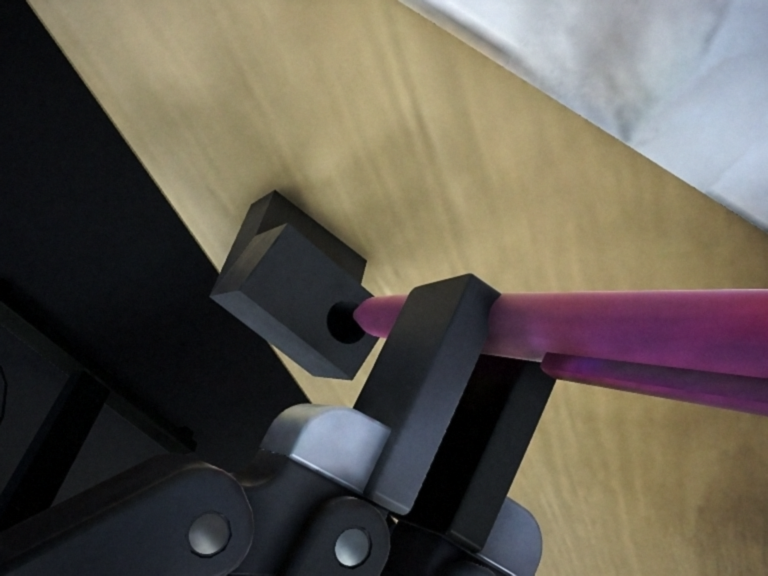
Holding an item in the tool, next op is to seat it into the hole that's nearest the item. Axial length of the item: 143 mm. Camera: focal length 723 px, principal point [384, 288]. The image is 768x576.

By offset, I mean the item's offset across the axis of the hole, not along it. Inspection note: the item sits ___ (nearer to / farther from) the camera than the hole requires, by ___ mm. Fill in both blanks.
Nearer to, 2 mm

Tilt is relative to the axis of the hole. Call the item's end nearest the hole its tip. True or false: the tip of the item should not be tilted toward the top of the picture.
True

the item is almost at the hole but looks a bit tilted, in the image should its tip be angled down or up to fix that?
its tip should be angled down.

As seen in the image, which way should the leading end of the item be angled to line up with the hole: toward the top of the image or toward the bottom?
bottom

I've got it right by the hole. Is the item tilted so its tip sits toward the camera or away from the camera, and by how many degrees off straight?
Tip away from the camera, 7°

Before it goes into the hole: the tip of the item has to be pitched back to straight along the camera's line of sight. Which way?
Toward the lens

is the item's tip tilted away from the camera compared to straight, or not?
yes

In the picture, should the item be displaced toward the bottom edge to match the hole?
Yes
